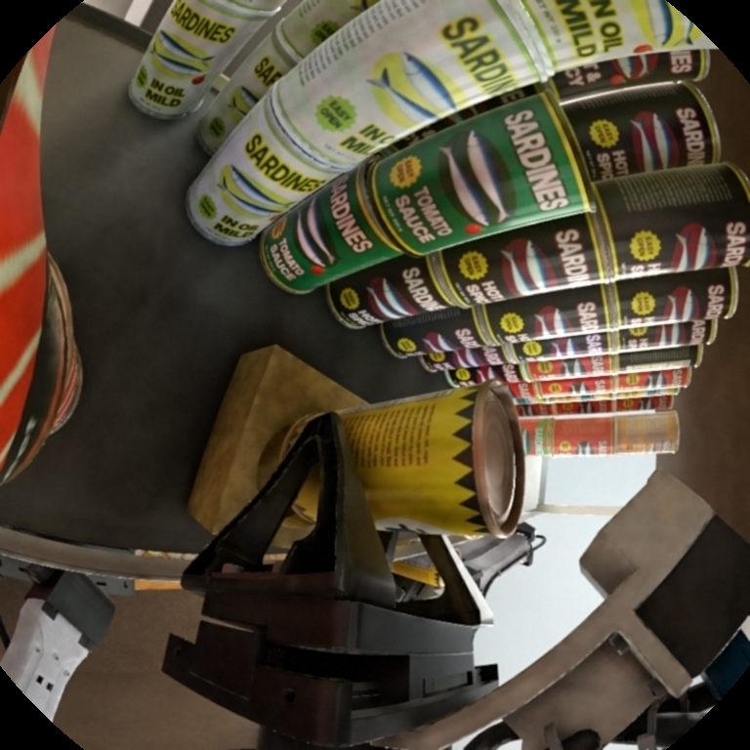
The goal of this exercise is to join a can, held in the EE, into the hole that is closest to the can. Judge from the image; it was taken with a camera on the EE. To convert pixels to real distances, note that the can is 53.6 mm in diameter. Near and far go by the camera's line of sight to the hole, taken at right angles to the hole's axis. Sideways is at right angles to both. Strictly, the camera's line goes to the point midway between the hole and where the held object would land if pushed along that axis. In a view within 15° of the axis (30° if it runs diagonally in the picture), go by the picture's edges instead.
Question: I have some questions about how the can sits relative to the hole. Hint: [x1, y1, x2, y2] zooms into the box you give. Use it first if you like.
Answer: [200, 230, 600, 630]
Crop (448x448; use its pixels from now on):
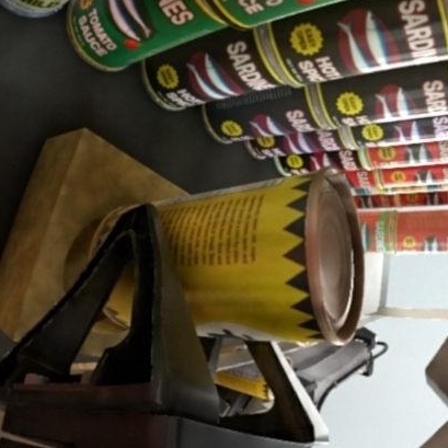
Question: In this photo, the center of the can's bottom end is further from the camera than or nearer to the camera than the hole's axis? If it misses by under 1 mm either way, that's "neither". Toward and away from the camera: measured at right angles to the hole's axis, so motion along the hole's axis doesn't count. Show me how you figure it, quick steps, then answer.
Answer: Leading end at (138, 266), hole at (117, 274)
Gap along the axis ≈ 9.3 mm
Pushed straight in, it lands at (125, 263)
Its miss has a component of 5.8 px further from the camera
Scale that way ≈ 1.76 px/mm
Offset = 5.8 / 1.76 = 3.3 mm
Answer: further
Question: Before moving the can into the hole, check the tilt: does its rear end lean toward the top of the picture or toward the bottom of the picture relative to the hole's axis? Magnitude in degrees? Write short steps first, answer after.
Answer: Leading end at (138, 266)
50 mm back along its center line: (239, 263)
If it were straight, that would be at (236, 282)
The difference has a component of 19.8 px toward the top of the picture
At about 2.9 px/mm, that's 19.8 / 2.9 = 6.8 mm
Its rear end leans asin(6.8 / 50) = 8° that way, so its leading end points toward the bottom of the picture
Answer: 8° up
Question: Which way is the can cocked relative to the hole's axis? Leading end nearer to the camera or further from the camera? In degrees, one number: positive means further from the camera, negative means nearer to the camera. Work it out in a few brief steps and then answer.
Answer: If it were straight, the can would be seen about 41° from end-on
It's seen about 43° from end-on
Its rear end leans 43 - 41 = 2° further from the camera, so its leading end points nearer to the camera
Answer: -2
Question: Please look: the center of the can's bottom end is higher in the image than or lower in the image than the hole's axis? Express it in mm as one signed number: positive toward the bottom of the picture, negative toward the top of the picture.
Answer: -5.6
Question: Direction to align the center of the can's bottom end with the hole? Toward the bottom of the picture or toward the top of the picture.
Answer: down
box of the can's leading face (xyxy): [87, 204, 179, 328]
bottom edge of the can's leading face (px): (132, 328)
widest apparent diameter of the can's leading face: 124 px
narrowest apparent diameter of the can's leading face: 92 px
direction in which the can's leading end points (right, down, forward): [-0.79, 0.20, 0.58]
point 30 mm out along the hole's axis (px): (165, 285)
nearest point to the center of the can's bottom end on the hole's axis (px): (130, 278)
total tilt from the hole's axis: 8°
